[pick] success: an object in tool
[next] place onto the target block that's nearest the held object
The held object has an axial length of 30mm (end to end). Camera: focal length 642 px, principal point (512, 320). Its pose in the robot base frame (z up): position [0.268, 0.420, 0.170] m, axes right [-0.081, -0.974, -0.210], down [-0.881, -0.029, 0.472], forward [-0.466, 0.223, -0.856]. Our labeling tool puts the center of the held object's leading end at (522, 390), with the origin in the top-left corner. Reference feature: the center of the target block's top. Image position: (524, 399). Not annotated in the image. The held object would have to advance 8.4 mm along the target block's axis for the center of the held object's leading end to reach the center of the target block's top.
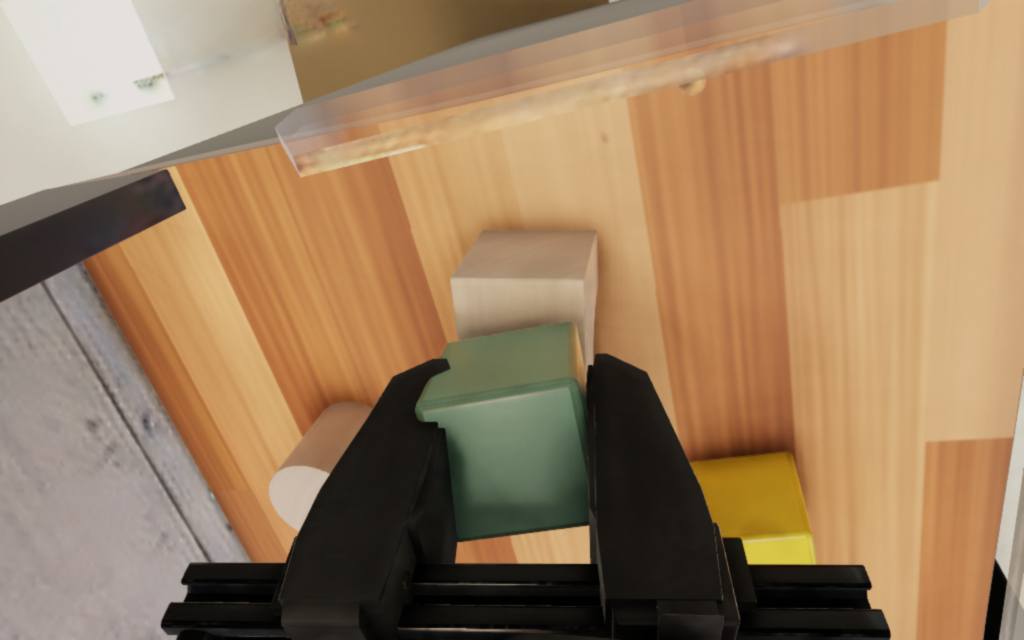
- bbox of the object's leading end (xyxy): [443, 317, 598, 457]
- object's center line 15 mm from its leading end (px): (517, 424)
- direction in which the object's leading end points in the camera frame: [0.08, -0.33, 0.94]
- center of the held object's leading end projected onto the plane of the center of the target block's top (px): (529, 369)
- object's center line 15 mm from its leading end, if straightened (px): (507, 434)

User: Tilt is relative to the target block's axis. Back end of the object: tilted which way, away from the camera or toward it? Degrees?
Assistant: Toward the camera, 11°

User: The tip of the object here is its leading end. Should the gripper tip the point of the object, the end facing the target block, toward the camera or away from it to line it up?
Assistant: Toward the camera

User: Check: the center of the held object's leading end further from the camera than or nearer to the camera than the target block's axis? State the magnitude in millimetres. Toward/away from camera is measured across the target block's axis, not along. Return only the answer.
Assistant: 8 mm nearer

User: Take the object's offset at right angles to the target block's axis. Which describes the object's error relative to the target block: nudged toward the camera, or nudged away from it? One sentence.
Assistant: It's nudged toward the camera.

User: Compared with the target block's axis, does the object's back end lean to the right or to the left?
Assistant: right

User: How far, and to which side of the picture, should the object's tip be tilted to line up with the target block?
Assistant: 5° to the right

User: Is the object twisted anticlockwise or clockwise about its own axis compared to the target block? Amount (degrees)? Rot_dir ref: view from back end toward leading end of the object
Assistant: 9 degrees anticlockwise

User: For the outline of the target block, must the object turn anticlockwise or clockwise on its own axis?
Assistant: clockwise

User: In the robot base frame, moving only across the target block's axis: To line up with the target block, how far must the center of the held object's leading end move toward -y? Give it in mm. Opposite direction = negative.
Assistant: -2

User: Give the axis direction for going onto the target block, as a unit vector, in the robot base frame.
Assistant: [0.00, 0.00, -1.00]

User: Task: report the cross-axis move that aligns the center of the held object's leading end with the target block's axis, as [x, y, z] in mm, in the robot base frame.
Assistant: [-8.2, 1.7, 0.0]

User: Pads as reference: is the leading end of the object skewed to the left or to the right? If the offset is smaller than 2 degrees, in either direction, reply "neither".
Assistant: neither

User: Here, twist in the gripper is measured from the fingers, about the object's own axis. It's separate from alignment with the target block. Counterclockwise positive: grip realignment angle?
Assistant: -9°
